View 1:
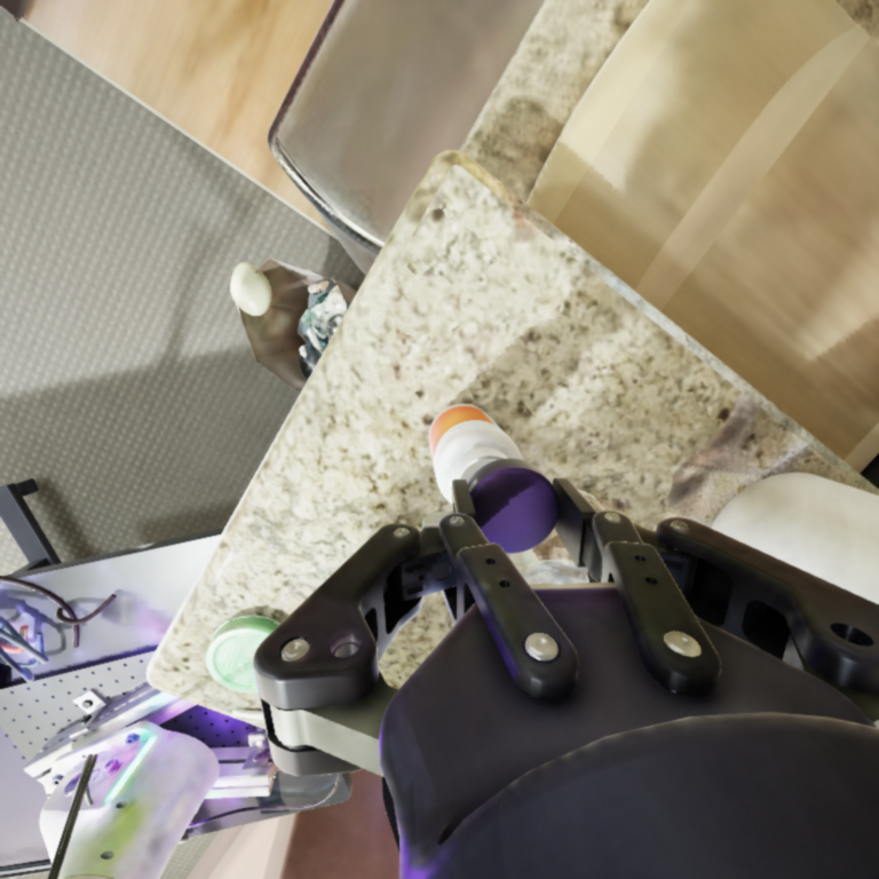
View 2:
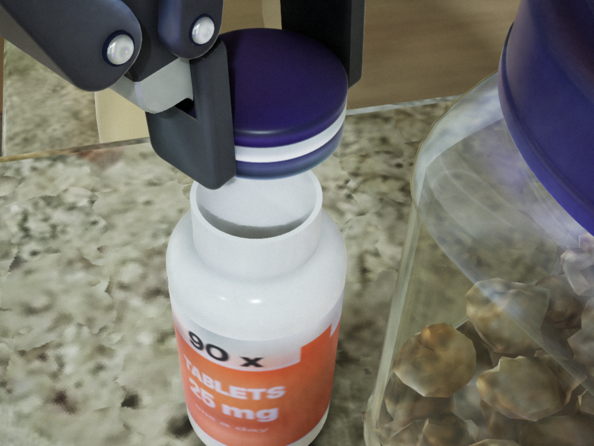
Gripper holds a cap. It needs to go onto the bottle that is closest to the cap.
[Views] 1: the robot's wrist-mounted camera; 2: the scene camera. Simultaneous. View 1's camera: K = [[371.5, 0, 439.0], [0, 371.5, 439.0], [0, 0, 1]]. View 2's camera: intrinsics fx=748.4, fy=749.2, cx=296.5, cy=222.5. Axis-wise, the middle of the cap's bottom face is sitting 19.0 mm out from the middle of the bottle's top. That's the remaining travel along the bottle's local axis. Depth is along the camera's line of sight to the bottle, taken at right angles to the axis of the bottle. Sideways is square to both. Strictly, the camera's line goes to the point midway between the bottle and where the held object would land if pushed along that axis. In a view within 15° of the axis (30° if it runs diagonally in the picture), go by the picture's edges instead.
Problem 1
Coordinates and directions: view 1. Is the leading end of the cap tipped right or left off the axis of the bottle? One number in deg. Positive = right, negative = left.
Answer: +1.1
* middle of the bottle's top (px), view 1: [488, 487]
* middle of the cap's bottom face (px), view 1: [506, 498]
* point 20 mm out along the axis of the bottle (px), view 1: [497, 504]
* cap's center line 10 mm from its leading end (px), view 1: [511, 508]
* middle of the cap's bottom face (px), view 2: [261, 124]
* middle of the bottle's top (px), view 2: [256, 193]
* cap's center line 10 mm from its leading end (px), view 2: [261, 91]
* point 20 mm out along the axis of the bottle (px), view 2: [255, 133]
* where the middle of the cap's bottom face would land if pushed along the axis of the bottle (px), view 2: [262, 181]
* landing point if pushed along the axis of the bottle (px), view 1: [497, 483]
